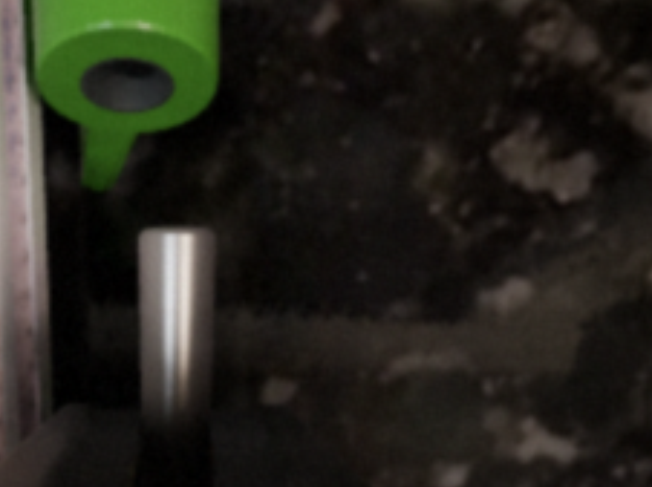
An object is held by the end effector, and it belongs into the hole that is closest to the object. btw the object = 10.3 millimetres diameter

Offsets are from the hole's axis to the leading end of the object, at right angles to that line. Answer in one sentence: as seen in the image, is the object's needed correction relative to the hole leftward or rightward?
Its needed correction is leftward.
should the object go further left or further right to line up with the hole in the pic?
further left
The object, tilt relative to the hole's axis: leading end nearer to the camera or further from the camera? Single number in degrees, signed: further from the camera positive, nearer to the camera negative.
-14
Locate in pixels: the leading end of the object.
(177, 228)
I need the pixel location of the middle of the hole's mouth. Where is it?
(127, 86)
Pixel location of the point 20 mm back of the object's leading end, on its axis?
(176, 386)
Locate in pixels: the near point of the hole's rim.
(125, 60)
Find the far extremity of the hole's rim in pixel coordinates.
(128, 110)
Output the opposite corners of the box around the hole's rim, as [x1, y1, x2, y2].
[84, 60, 169, 110]
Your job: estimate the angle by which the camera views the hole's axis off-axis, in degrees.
63°
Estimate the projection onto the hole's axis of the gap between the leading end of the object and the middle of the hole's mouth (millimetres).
17.7 mm
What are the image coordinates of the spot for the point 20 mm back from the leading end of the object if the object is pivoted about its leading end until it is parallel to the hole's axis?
(177, 385)
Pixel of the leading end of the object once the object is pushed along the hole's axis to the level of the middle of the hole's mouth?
(177, 79)
